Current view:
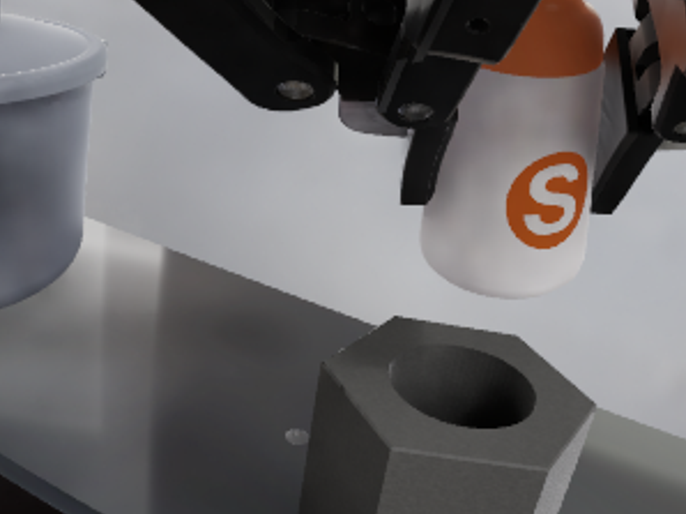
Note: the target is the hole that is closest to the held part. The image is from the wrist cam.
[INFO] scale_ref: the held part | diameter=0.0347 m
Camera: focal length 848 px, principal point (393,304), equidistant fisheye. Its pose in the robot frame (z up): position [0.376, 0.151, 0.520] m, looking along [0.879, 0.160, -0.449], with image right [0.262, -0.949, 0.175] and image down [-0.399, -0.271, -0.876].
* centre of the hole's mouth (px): (463,383)
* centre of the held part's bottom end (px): (500,256)
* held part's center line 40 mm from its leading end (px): (521,79)
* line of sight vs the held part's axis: 56.5 deg
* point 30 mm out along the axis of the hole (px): (491,271)
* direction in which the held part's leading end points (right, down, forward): [-0.03, 0.79, 0.61]
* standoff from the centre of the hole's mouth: 37.4 mm
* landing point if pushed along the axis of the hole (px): (463,403)
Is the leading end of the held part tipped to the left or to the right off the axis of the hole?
right
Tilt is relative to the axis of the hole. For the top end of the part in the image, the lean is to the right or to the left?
left
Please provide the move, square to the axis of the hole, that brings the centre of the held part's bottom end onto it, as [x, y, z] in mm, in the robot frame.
[8.3, 1.6, 0.0]
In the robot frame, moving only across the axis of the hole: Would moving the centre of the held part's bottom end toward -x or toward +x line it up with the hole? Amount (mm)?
+x, 8.3 mm
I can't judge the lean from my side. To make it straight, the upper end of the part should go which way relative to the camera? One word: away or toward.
away
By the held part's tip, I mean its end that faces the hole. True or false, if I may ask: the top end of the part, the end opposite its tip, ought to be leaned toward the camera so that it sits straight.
False
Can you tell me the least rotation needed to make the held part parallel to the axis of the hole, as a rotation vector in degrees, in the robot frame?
[5, 12, 0]
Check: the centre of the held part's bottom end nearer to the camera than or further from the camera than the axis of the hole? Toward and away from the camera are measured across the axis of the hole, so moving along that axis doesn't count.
nearer
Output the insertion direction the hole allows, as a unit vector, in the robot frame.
[0.00, 0.00, -1.00]
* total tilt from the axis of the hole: 13.1 deg
